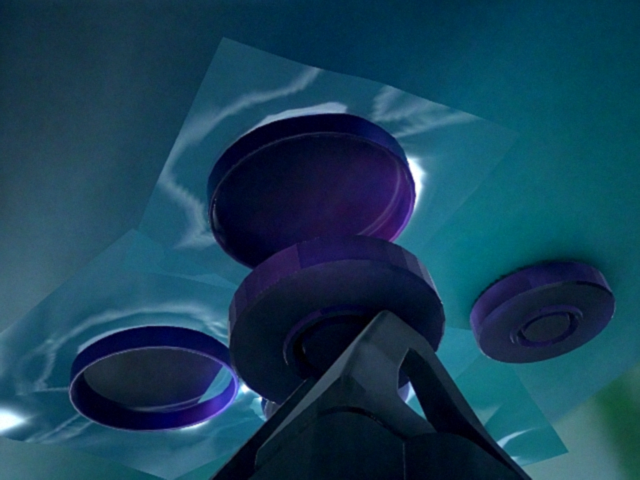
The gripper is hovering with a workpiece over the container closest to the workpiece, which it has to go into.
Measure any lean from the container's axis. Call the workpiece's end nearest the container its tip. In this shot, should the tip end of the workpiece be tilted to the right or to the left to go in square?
It should be tilted to the right.
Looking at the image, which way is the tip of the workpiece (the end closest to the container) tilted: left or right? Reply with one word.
left
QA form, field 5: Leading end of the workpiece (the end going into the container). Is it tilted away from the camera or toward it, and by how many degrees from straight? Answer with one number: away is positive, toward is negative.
9°
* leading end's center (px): [331, 310]
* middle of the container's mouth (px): [313, 212]
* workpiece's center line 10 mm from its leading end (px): [338, 338]
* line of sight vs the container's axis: 47 degrees
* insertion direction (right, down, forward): [-0.14, -0.75, 0.65]
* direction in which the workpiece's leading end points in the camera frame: [-0.15, -0.64, 0.76]
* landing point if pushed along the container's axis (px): [313, 212]
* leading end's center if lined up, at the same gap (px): [331, 311]
